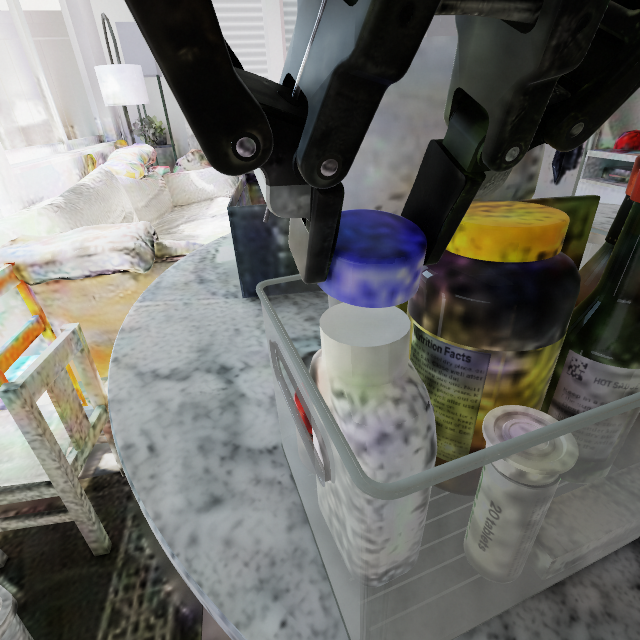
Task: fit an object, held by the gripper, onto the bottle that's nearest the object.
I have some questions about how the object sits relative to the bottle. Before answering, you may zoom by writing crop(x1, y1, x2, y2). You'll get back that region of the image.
crop(290, 230, 490, 430)
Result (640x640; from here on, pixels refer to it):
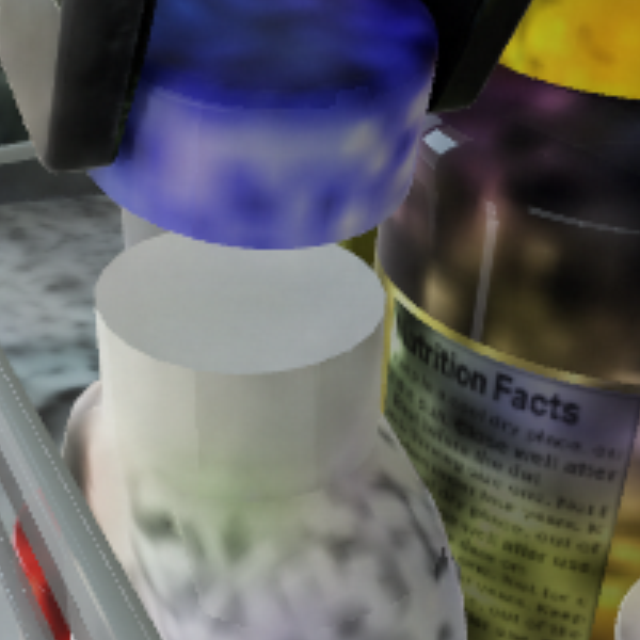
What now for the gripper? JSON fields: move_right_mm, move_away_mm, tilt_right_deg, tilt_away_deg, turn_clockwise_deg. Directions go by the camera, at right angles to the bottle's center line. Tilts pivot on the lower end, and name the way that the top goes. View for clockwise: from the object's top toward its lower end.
{"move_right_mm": 0.0, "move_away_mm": -0.1, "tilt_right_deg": -5, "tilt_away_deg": 9, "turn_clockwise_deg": 0}
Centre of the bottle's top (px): (239, 289)
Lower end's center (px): (242, 147)
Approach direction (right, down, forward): [0.04, 0.87, 0.49]
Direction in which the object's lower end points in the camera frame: [-0.03, 0.77, 0.63]
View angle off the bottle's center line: 60 degrees
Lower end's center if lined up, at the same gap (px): (242, 147)
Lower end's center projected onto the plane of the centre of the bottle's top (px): (239, 289)
